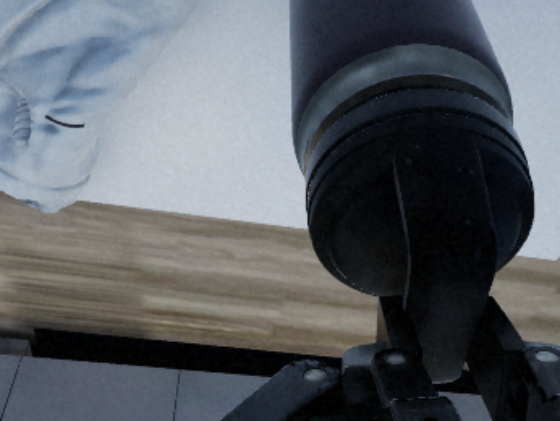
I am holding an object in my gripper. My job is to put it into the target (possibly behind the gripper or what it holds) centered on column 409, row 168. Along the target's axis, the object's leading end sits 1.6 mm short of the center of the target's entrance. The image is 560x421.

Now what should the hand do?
Shift the object 0.7 mm left and 1.0 mm away from the camera. Then push it straight in.
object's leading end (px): [411, 169]
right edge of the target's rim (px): [505, 145]
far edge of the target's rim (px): [422, 231]
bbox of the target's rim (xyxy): [314, 84, 503, 233]
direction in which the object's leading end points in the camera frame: [-0.04, -0.78, 0.63]
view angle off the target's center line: 41°
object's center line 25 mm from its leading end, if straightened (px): [421, 217]
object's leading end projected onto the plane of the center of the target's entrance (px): [410, 166]
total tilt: 2°
